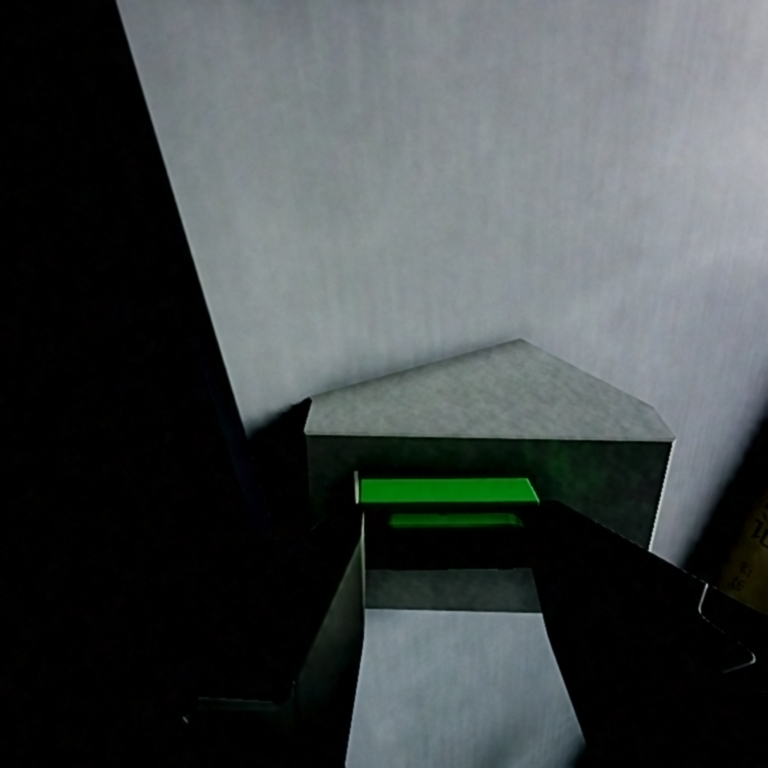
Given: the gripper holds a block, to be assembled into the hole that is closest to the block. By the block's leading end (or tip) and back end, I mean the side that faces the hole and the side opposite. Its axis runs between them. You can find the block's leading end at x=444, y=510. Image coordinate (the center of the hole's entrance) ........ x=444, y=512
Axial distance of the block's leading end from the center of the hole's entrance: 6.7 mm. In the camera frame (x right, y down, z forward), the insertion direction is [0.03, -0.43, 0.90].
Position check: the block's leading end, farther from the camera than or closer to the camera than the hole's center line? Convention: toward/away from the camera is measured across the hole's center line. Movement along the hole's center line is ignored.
Closer
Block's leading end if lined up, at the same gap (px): x=446, y=534
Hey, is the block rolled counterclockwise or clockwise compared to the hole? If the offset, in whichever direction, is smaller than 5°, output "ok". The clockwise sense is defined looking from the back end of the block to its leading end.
ok
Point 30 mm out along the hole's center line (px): x=454, y=636
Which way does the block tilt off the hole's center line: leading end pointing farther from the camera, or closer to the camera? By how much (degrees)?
Farther, 6°
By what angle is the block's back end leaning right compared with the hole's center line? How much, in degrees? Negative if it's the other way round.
3
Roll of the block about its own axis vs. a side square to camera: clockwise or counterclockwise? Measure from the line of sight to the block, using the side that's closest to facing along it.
Clockwise
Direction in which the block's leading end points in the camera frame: [-0.01, -0.33, 0.94]
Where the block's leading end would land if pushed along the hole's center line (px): x=442, y=488
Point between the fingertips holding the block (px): x=435, y=532
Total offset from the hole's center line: 5 mm
